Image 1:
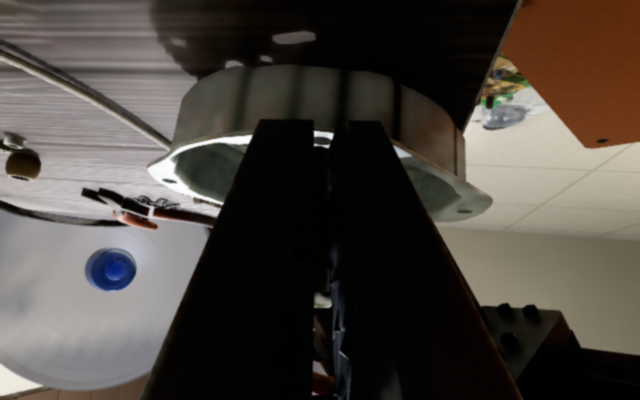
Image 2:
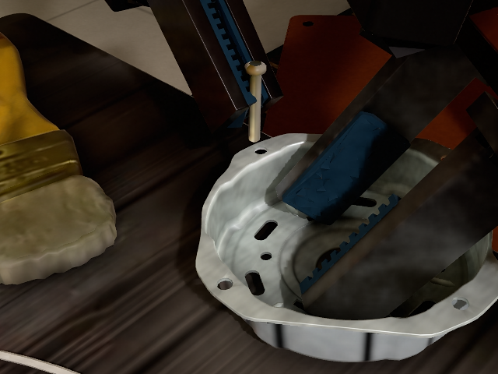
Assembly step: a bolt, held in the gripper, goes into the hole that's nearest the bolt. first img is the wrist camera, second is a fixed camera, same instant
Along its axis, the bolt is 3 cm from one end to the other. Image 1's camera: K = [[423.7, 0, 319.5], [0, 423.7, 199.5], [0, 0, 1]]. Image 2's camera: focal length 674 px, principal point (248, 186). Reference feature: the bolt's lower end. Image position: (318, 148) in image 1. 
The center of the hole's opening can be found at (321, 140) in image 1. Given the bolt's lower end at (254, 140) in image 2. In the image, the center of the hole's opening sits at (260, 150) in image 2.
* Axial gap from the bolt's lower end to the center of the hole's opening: 3 mm
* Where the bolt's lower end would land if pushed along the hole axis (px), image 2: (254, 146)
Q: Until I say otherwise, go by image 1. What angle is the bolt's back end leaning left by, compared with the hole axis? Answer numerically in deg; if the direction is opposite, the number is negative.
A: -5
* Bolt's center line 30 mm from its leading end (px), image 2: (255, 63)
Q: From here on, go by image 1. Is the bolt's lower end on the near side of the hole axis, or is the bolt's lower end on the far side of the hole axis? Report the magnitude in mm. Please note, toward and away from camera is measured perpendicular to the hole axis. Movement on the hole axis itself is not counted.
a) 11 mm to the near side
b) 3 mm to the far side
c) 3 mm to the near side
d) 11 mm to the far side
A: c
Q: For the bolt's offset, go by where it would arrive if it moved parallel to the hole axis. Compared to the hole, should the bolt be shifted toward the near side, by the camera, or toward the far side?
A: Toward the far side, 3 mm.
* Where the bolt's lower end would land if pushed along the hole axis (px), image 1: (320, 134)
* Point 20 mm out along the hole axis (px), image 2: (257, 103)
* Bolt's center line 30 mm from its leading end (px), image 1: (317, 306)
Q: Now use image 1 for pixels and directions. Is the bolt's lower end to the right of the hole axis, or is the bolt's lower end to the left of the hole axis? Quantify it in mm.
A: 0 mm
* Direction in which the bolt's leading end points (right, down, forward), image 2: [-0.01, 0.81, 0.59]
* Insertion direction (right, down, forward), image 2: [0.07, 0.77, 0.63]
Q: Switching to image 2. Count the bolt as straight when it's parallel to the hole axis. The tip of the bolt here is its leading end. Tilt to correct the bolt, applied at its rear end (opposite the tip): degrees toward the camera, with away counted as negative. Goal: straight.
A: 3°
